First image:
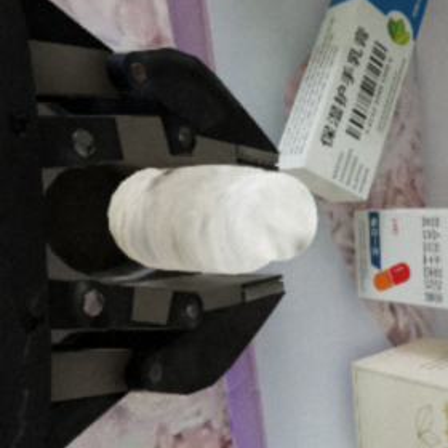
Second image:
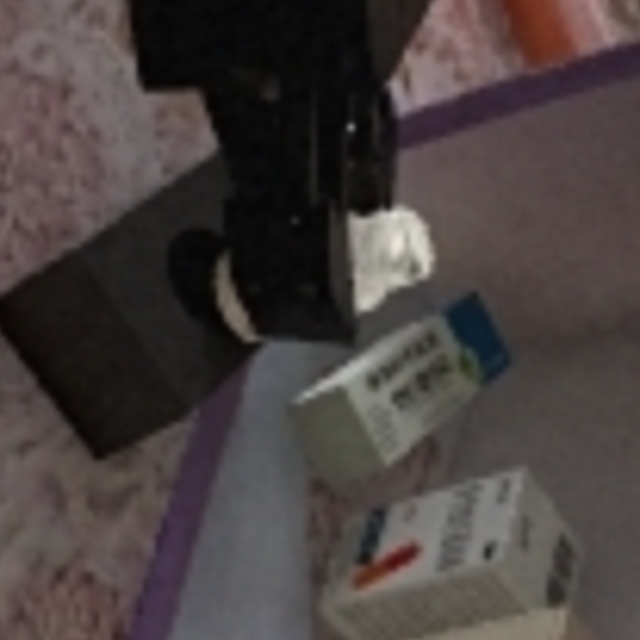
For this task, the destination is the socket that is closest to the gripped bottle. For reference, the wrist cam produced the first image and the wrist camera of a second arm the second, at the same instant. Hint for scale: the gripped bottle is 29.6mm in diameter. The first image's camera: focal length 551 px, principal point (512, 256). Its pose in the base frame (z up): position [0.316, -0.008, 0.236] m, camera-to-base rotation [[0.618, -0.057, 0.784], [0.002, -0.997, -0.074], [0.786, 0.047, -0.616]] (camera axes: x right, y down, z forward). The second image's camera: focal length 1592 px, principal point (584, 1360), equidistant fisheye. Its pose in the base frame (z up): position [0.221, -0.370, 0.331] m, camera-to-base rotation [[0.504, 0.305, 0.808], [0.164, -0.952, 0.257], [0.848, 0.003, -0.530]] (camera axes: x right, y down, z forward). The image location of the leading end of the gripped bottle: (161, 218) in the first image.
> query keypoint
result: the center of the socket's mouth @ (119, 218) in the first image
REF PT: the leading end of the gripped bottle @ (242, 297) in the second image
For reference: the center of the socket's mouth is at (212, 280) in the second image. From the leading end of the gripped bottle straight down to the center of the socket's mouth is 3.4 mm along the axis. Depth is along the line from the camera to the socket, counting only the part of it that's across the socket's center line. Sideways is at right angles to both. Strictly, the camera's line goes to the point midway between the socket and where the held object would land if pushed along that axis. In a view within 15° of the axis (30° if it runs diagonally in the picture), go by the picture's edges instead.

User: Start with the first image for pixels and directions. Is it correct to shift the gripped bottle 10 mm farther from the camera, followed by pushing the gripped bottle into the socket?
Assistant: Not yet. That move goes the wrong way. Tilt the gripped bottle's back end 8° closer to the camera, pivoting on its leading end. Move the gripped bottle 10 mm closer to the camera. Then slide it straight in.
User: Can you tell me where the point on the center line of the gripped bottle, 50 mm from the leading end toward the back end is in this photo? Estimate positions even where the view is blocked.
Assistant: (271, 216)
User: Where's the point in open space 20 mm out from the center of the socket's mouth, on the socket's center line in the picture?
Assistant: (145, 219)
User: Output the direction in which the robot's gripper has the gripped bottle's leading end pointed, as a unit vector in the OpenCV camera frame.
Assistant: [-0.87, -0.03, 0.50]
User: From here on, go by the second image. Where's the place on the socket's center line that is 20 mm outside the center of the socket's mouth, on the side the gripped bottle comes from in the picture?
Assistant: (265, 252)
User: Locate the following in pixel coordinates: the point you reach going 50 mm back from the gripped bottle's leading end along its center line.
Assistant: (396, 247)
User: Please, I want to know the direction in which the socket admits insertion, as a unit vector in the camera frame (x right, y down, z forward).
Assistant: [-0.85, 0.00, 0.53]
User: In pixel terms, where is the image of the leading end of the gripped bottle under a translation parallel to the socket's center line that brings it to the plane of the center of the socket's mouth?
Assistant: (233, 301)
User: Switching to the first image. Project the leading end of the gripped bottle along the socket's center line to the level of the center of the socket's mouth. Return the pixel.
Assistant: (156, 218)
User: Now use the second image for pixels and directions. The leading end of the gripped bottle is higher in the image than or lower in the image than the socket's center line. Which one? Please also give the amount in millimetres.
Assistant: Lower, 9 mm
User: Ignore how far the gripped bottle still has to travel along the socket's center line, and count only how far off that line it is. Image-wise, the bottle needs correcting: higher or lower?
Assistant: Higher
